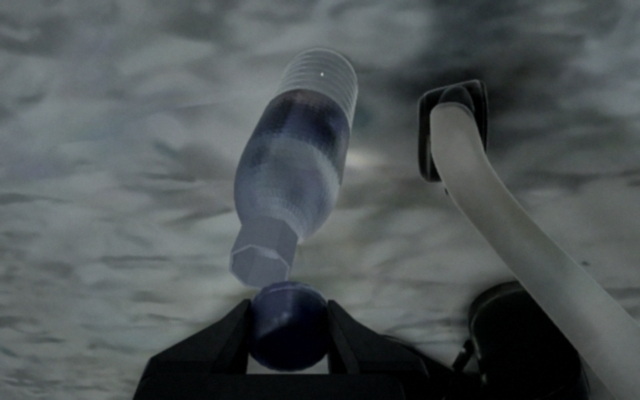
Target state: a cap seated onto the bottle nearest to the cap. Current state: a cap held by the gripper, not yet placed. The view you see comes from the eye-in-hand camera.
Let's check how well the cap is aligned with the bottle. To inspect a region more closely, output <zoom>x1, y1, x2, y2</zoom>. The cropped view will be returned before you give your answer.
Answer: <zoom>190, 170, 390, 370</zoom>
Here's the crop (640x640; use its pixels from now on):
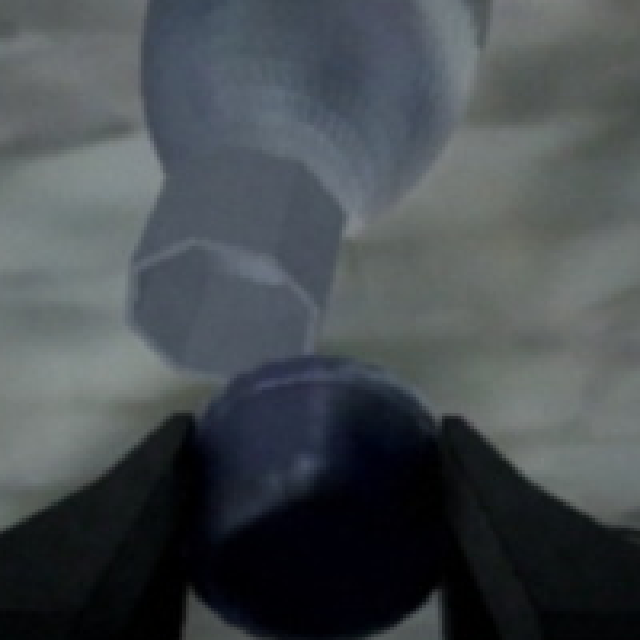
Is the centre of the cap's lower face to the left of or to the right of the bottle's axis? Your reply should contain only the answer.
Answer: right
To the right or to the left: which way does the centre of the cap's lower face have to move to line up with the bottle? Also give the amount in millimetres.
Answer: 18 mm left
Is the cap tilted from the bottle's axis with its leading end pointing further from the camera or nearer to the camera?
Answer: further
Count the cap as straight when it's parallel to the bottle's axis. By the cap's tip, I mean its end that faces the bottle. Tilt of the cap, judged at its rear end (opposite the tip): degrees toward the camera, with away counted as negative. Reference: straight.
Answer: 3°
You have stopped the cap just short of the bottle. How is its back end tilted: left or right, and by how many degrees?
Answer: Right, 9°
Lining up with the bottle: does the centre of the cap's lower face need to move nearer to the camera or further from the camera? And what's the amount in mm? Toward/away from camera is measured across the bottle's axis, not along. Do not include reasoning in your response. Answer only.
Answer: 7 mm nearer
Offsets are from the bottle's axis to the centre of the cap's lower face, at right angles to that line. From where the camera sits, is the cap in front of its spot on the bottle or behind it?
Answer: behind
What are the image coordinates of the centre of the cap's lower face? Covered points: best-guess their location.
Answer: (318, 432)
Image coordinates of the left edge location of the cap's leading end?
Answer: (199, 414)
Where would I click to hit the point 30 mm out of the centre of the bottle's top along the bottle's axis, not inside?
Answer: (165, 483)
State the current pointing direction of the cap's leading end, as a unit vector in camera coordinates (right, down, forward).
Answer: [-0.03, -0.58, 0.81]
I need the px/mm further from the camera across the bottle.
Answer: 4.9
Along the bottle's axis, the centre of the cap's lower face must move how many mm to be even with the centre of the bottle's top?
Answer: 10 mm
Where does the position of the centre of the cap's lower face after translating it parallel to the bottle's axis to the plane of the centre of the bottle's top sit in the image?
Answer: (331, 380)
